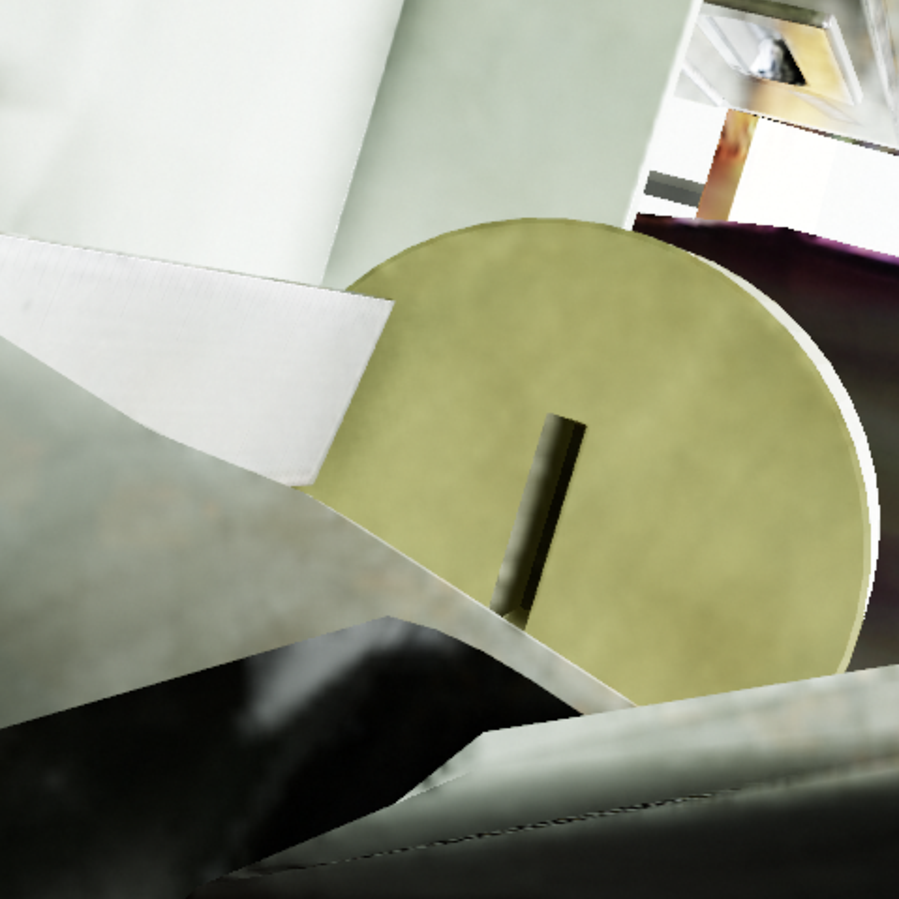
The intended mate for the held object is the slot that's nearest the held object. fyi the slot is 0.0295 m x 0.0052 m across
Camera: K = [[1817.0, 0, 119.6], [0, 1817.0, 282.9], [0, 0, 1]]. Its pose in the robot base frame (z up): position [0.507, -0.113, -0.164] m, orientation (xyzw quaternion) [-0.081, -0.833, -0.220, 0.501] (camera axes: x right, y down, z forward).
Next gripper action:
Swing the held object's tail end 5.8 degrees right and 2.3 degrees down in the image, pivoting on its leading end. Turn it 8.2 degrees counterclockwise, as seen from its tail end. Shift the held object 19.8 mm right and 17.5 mm down in the image. Then guide it straight in.
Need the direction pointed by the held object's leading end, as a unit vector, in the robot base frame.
[-0.91, 0.41, 0.11]
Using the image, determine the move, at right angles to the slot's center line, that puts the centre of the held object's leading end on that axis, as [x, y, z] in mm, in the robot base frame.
[4.3, 9.8, 24.1]
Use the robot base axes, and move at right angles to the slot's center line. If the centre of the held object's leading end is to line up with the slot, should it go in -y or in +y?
+y
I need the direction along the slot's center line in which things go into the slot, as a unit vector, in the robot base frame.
[-0.92, 0.40, 0.00]
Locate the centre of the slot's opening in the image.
(533, 528)
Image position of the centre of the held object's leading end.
(350, 392)
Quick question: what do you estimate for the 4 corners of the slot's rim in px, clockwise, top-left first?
(547, 411), (587, 424), (520, 645), (481, 631)
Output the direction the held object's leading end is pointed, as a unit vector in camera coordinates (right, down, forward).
[0.50, 0.07, 0.86]
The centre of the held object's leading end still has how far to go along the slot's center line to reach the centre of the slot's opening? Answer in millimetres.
Unclear when looking along the axis: probably 0 to 18 mm. A side view would help.
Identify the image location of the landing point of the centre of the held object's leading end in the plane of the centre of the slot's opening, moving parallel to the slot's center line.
(381, 389)
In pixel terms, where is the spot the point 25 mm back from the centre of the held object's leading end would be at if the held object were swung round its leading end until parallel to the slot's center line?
(285, 396)
